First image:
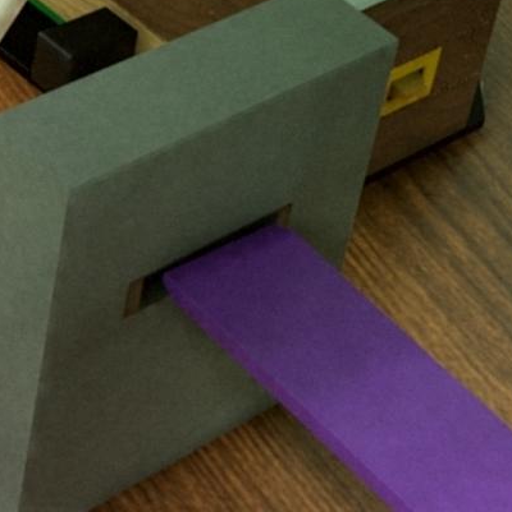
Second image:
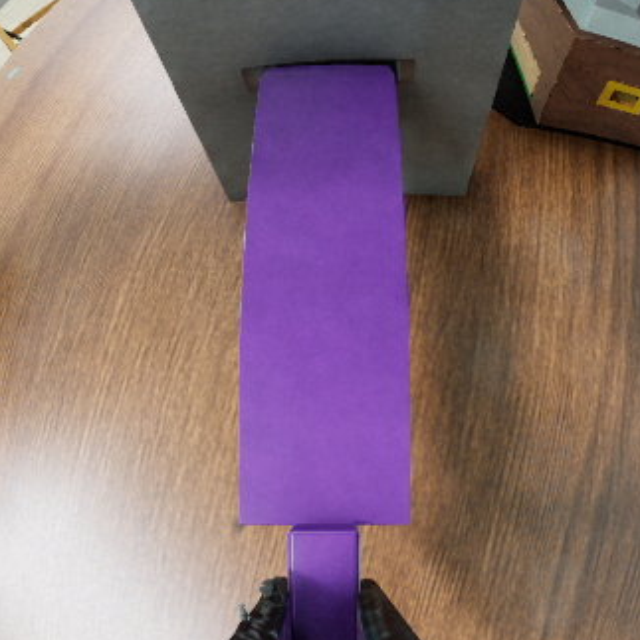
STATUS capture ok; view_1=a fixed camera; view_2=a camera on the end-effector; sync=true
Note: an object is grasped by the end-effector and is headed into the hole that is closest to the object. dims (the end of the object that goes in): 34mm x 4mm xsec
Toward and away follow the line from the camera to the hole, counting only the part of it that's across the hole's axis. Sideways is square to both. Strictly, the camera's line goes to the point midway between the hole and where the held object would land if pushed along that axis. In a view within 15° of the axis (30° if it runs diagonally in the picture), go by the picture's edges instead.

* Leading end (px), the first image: [218, 250]
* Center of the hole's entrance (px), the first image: [209, 259]
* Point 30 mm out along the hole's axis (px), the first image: [311, 342]
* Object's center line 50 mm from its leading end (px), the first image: [388, 407]
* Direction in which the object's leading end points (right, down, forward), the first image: [-0.69, -0.60, 0.40]
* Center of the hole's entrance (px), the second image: [328, 72]
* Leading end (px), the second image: [327, 66]
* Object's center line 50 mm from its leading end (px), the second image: [324, 217]
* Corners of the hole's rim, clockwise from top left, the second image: [255, 68], [400, 60], [399, 82], [261, 89]
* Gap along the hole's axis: 1.7 mm
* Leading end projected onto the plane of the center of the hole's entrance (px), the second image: [327, 63]
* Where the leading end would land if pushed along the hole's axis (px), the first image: [213, 245]

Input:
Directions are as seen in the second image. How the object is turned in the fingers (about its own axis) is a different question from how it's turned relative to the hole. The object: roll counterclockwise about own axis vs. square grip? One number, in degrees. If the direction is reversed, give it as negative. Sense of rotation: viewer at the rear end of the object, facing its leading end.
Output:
1.5

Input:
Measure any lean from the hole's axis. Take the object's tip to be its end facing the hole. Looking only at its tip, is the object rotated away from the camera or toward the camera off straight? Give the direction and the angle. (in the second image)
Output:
Toward the camera, 5.0°

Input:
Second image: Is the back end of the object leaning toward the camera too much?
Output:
No

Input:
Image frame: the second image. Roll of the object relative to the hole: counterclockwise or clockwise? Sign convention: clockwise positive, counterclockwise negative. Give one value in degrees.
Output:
2.9

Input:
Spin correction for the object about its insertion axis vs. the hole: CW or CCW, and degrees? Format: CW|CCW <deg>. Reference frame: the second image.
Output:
CCW 2.9

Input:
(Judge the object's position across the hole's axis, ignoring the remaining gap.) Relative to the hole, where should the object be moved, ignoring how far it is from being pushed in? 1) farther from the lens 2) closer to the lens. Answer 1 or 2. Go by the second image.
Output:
1

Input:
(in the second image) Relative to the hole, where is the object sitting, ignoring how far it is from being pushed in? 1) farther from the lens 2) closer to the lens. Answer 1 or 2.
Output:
2

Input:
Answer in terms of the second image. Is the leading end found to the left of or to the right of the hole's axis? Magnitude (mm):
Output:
Left, 0.2 mm
